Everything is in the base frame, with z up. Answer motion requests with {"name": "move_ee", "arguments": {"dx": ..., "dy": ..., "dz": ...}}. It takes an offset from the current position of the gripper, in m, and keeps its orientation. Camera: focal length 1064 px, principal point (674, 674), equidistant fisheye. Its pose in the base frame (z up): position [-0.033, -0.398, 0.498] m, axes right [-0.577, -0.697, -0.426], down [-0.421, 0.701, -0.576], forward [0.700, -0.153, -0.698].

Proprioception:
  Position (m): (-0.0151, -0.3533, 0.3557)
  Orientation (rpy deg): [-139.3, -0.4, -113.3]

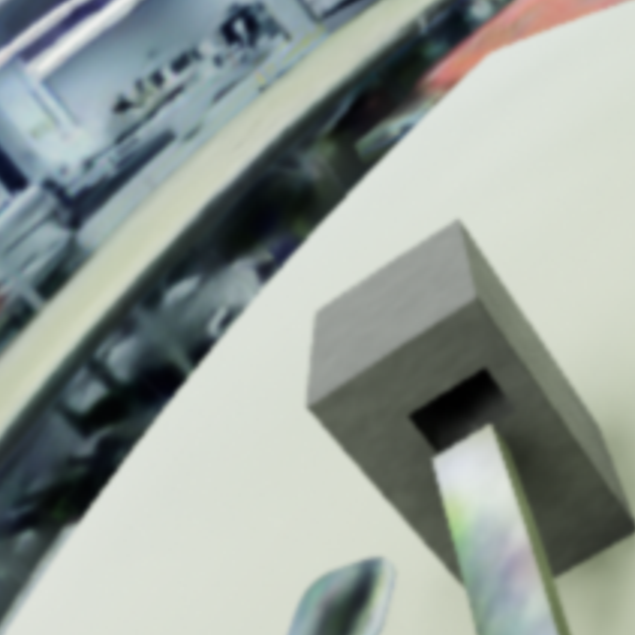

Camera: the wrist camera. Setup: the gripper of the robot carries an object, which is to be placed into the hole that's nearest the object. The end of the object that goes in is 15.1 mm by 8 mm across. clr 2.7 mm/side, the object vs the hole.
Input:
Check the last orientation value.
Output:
[-139.3, -0.4, -113.3]
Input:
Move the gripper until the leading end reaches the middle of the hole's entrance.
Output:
{"name": "move_ee", "arguments": {"dx": 0.0057, "dy": -0.0050, "dz": 0.0058}}
